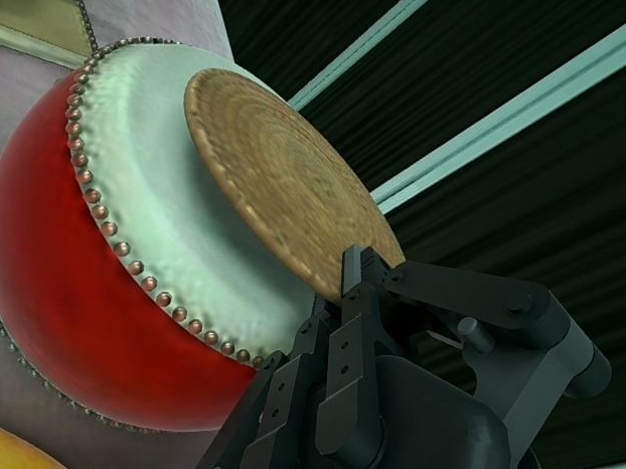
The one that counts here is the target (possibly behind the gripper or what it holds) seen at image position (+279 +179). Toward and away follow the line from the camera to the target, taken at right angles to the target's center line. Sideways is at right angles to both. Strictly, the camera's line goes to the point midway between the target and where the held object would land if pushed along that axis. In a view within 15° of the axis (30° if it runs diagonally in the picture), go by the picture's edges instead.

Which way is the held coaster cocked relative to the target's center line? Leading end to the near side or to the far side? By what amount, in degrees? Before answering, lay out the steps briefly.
If it were straight, the held coaster would be seen about 64° from end-on
It's seen about 71° from end-on
Its tail end leans 71 - 64 = 7° to the far side, so its leading end points to the near side
So: Near side, 7°
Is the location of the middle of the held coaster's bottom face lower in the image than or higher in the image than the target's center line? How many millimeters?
Lower, 14.2 mm
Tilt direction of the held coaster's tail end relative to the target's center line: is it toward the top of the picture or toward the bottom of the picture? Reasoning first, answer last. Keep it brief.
Leading end at (310, 189)
10 mm back along its center line: (324, 177)
If it were straight, that would be at (324, 178)
The difference has a component of 1.3 px toward the top of the picture
At about 1.98 px/mm, that's 1.3 / 1.98 = 0.7 mm
Its tail end leans asin(0.7 / 10) = 4° that way, so its leading end points toward the bottom of the picture
So: Up
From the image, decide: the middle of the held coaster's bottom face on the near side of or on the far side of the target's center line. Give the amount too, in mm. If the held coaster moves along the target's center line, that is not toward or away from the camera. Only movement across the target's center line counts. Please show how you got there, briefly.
Leading end at (310, 189), target at (279, 179)
Gap along the axis ≈ 22.0 mm
Pushed straight on, it lands at (280, 210)
Its miss has a component of 17.9 px to the near side
Scale that way ≈ 0.88 px/mm
Offset = 17.9 / 0.88 = 20.3 mm
So: Near side, 20.3 mm
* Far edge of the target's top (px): (327, 147)
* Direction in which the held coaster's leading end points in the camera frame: [-0.73, 0.58, 0.37]
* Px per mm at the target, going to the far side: 0.8
